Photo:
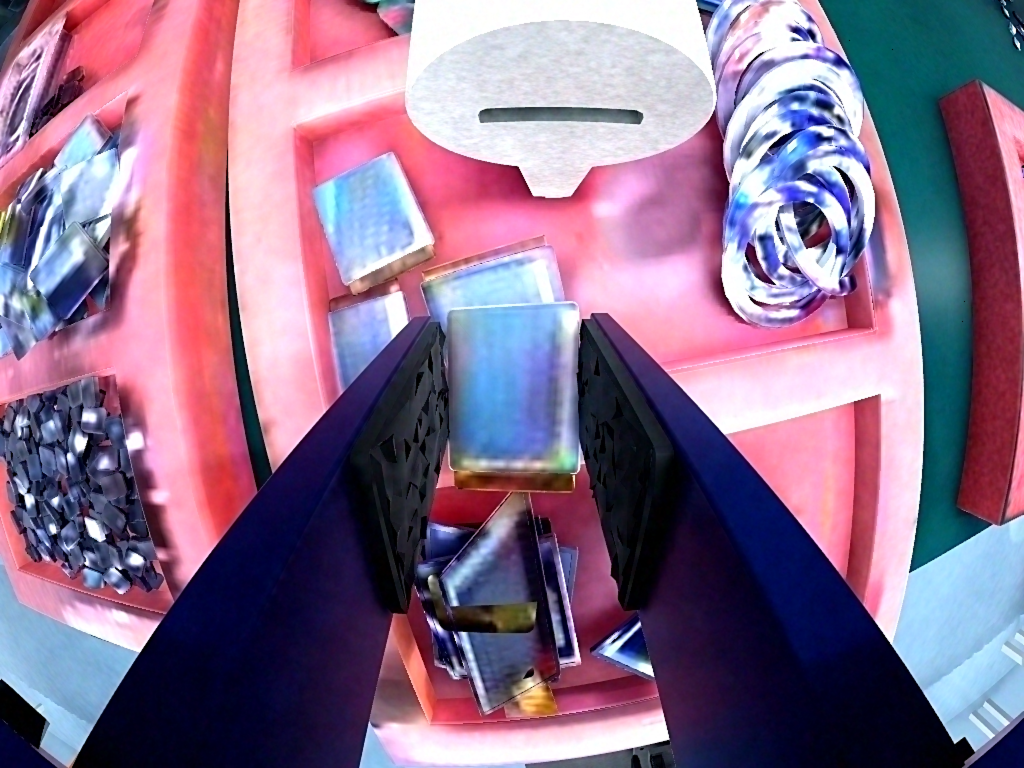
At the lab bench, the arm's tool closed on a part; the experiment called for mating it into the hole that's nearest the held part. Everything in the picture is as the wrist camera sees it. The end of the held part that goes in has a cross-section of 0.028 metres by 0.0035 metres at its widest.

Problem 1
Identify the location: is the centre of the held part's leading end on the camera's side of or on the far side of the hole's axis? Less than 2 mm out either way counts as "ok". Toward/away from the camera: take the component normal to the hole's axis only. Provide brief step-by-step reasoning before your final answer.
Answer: Leading end at (513, 301), hole at (561, 114)
Gap along the axis ≈ 33.4 mm
Pushed straight in, it lands at (512, 152)
Its miss has a component of 37.5 px away from the camera
Scale that way ≈ 2.14 px/mm
Offset = 37.5 / 2.14 = 17.5 mm
Final answer: far side
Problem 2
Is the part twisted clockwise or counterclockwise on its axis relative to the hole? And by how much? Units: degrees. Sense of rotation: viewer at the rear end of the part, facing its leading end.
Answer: 1° clockwise
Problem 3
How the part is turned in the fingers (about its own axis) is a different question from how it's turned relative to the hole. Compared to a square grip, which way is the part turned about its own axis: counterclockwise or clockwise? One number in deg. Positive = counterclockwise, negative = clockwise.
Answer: +2
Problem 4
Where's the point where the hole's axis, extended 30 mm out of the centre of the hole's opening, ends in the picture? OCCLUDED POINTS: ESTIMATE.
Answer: (566, 272)
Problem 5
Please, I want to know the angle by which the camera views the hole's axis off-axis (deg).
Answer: 61
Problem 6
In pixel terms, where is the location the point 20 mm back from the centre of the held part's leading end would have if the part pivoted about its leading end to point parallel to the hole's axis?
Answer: (514, 398)
